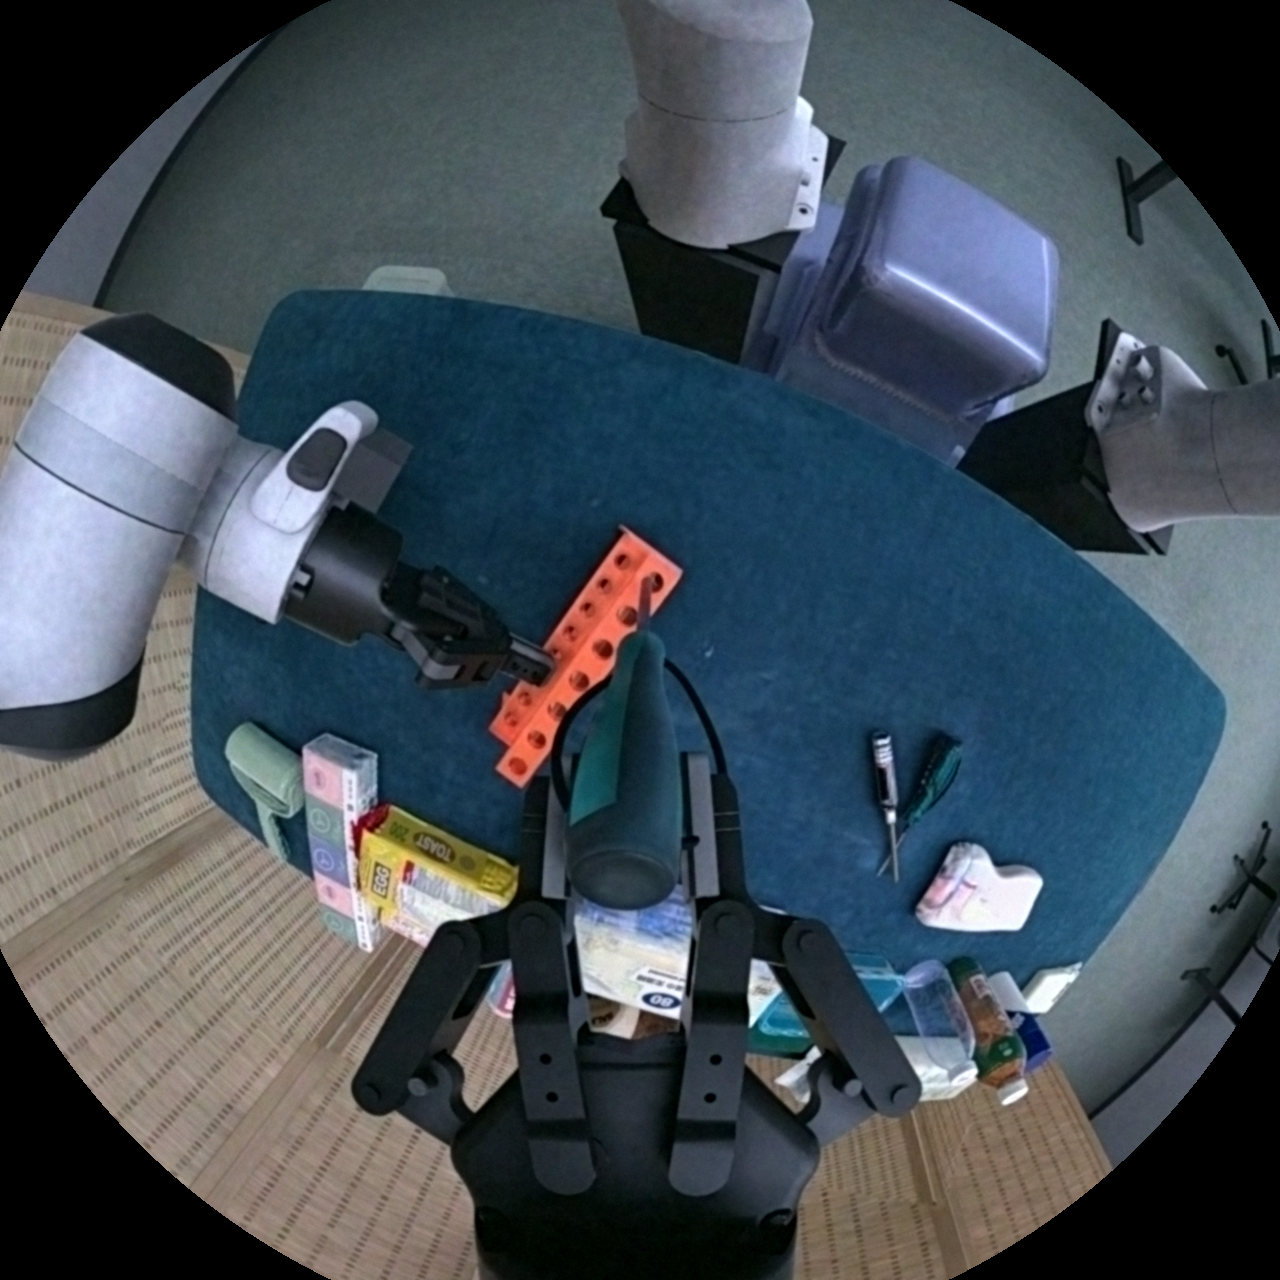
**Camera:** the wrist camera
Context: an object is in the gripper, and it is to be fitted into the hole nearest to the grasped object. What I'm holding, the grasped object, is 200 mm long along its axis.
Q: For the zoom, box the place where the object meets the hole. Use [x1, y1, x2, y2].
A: [610, 520, 710, 620]
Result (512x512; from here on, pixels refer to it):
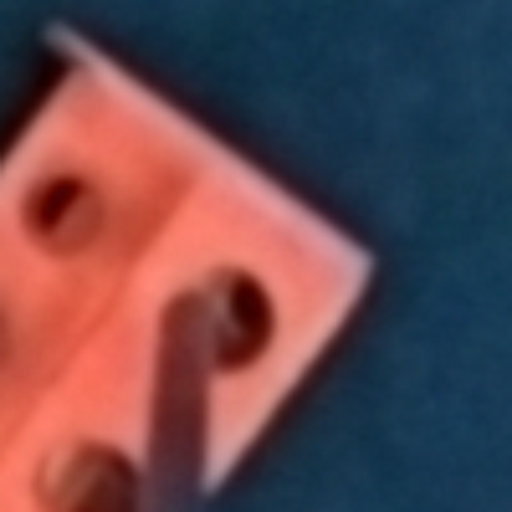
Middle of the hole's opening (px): (218, 320)
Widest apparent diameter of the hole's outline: 110 px
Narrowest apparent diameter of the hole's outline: 109 px
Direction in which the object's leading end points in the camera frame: [0.04, -0.41, 0.91]
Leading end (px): (188, 296)
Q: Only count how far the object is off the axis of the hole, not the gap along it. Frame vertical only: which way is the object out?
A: Toward the top
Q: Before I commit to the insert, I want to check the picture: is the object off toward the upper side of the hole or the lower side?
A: It's off toward the upper side in the picture.
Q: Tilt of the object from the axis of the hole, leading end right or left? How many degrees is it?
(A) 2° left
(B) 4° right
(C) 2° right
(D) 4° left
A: D
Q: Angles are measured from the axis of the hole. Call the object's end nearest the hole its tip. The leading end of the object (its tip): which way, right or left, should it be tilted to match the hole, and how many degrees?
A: Right, 4°
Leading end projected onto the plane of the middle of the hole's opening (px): (199, 290)
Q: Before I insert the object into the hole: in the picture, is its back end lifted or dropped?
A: Dropped
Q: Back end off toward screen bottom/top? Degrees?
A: Toward screen bottom, 14°
